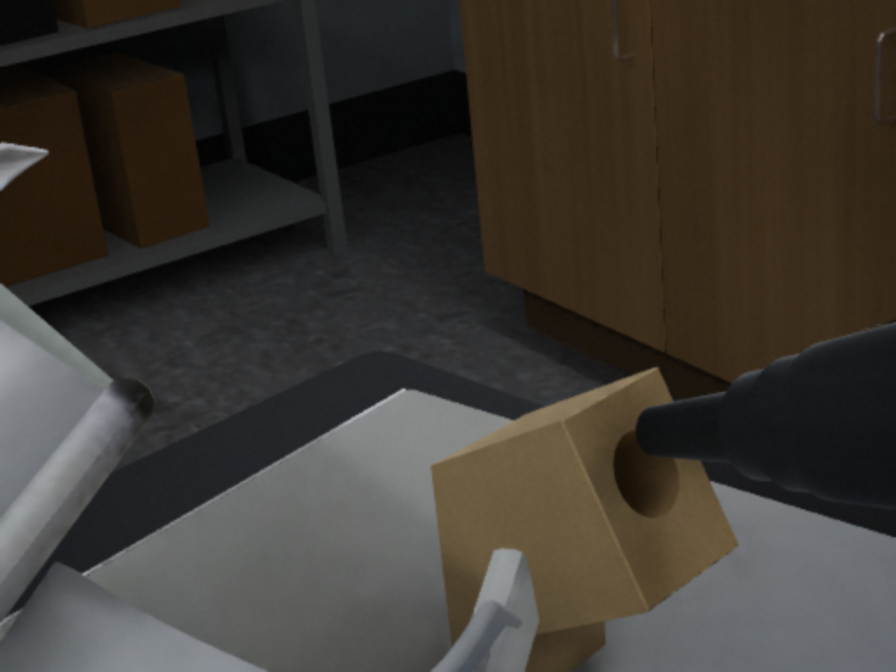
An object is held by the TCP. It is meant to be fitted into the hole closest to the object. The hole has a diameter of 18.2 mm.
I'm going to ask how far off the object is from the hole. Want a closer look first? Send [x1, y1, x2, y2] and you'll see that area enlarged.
[496, 170, 896, 570]
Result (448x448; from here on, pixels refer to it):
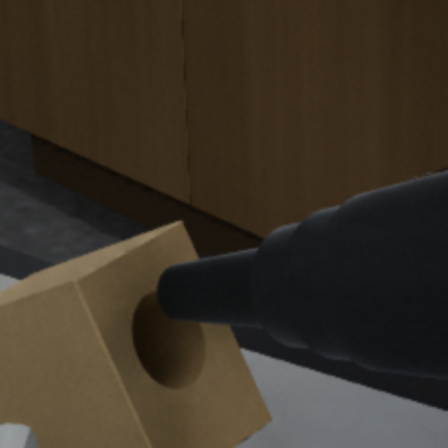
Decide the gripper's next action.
Swing the object's rear end 9 degrees toward the top of the picture and 9 degrees away from the viewer, pivoting on its leading end. Shift the object 7.4 mm toward the bottom of the picture and 1.3 mm away from the viewer. Then guide it straight in.
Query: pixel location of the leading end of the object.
(179, 292)
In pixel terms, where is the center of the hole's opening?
(169, 339)
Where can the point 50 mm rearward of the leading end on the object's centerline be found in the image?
(388, 280)
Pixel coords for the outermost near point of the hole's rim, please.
(135, 350)
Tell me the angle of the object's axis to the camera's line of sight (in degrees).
39 degrees
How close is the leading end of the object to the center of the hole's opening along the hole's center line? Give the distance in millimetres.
6.9 mm
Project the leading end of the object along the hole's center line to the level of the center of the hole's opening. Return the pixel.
(152, 301)
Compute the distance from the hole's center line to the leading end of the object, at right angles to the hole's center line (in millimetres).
7.5 mm
